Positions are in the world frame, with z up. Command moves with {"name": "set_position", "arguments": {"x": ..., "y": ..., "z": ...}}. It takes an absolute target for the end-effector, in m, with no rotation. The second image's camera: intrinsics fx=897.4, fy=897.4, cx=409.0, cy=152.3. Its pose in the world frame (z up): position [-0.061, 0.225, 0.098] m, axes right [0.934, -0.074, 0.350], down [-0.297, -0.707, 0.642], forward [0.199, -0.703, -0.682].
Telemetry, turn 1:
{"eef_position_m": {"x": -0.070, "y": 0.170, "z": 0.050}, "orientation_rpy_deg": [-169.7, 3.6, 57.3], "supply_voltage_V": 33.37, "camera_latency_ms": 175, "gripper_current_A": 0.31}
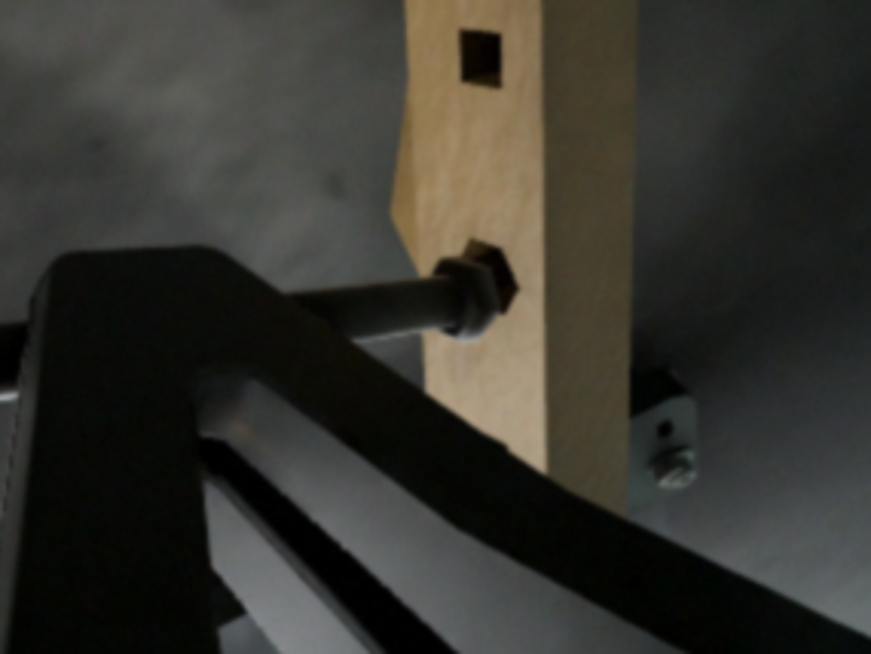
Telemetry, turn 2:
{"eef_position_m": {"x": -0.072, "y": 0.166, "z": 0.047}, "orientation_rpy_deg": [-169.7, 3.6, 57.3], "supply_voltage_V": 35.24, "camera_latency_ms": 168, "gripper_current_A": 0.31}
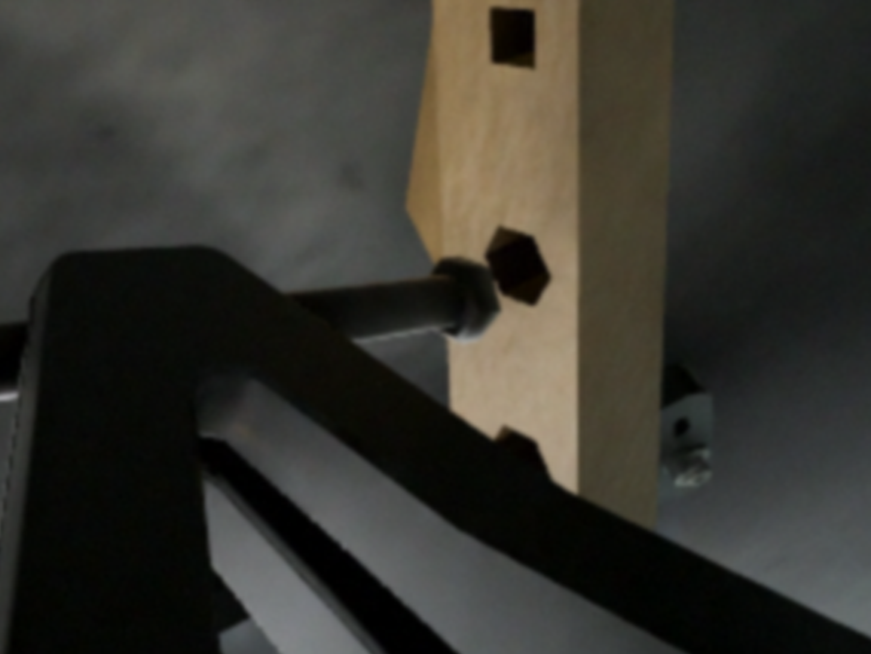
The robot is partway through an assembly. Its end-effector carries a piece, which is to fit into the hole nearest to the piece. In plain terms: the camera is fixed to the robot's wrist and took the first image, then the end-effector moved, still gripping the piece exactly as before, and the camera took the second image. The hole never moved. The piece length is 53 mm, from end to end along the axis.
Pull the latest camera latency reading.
168 ms
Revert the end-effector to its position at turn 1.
{"name": "set_position", "arguments": {"x": -0.070, "y": 0.170, "z": 0.050}}
